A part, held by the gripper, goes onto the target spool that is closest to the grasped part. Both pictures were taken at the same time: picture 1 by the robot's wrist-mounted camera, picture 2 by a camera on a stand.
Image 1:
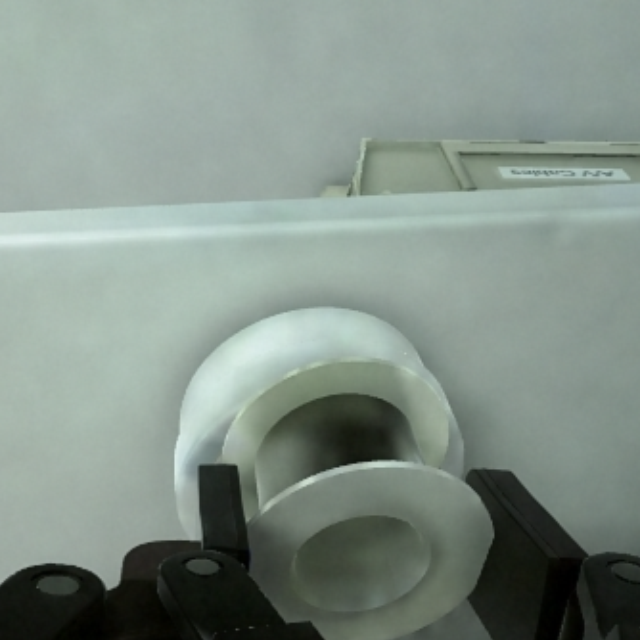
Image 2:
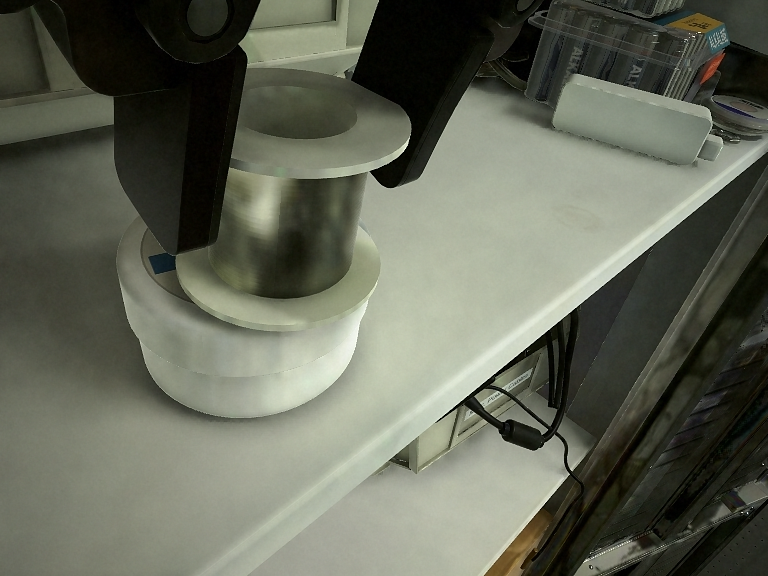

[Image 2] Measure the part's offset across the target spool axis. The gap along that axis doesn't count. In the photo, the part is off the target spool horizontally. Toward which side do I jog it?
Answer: The left side
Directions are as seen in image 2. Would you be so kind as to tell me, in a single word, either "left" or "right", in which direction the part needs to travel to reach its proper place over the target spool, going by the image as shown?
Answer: left
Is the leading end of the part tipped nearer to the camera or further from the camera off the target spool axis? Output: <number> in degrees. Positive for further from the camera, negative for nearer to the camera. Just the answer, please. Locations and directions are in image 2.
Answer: 0
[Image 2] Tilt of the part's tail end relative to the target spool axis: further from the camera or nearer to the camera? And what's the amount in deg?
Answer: 0°
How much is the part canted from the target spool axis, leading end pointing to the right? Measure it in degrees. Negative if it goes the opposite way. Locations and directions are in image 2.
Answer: 0
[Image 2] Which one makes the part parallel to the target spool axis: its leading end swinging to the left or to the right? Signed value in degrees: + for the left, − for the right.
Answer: 0
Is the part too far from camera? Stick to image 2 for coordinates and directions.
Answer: No
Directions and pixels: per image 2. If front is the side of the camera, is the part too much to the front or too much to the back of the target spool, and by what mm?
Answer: Too much to the front, 10.7 mm.
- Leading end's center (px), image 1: (332, 451)
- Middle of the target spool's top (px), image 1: (318, 492)
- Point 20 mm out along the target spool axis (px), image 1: (332, 560)
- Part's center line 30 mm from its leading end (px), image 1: (356, 559)
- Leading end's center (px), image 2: (281, 259)
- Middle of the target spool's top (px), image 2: (252, 238)
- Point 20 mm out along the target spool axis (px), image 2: (252, 156)
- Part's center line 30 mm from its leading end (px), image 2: (287, 124)
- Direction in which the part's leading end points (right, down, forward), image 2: [-0.15, 0.78, 0.61]
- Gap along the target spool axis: 2.1 mm
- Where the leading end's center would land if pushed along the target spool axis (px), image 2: (281, 267)
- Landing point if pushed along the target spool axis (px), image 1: (330, 444)
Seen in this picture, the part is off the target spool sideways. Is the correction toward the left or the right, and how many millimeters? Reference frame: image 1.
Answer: Toward the left, 4.5 mm
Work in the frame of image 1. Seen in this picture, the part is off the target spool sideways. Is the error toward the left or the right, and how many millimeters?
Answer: Toward the right, 4.5 mm
